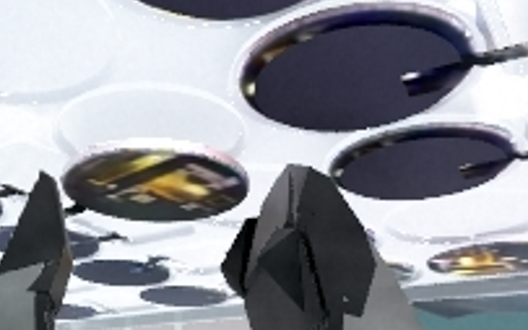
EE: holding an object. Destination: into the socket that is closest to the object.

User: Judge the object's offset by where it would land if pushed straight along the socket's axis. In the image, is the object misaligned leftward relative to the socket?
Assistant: No
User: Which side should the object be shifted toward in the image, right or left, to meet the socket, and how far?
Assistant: Left, 1 mm
